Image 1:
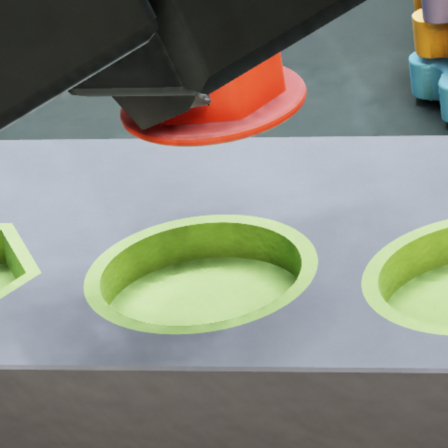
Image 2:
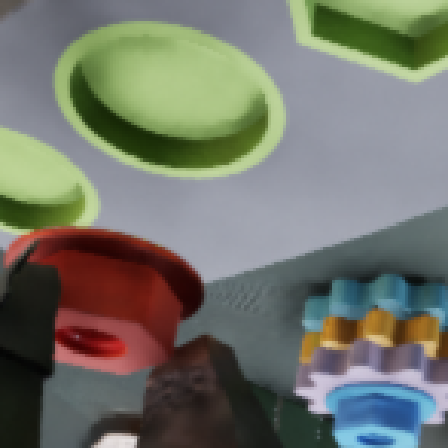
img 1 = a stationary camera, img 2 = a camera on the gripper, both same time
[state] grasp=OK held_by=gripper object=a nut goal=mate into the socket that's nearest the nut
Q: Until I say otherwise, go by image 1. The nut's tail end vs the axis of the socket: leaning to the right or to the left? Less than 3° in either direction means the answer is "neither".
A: neither
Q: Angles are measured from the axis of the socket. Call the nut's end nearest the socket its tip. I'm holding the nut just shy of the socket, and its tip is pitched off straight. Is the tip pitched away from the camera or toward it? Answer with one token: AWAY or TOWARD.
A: TOWARD
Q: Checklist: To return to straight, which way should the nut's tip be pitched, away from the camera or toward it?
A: The tip should be pitched 4° away from the camera.
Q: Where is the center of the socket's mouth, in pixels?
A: (200, 272)
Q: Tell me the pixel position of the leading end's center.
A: (214, 108)
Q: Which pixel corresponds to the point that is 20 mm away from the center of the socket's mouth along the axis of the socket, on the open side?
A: (186, 180)
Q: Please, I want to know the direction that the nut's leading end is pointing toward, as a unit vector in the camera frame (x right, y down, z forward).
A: [0.16, 0.89, 0.43]
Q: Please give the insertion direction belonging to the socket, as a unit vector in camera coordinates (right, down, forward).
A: [0.15, 0.86, 0.48]
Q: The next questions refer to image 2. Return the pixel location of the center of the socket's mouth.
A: (167, 107)
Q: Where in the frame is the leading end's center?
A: (105, 275)
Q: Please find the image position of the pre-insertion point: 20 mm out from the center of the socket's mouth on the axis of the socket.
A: (143, 194)
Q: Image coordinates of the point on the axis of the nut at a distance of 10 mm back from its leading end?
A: (93, 327)
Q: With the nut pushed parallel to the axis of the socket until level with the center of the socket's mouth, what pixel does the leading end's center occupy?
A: (149, 124)
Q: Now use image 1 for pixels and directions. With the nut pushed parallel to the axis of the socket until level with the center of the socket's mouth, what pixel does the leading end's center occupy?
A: (236, 268)
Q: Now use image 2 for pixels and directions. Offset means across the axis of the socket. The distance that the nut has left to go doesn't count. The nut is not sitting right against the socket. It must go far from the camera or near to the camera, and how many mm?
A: Near to the camera, by 6.5 mm.
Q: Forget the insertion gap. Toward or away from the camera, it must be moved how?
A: Toward the camera
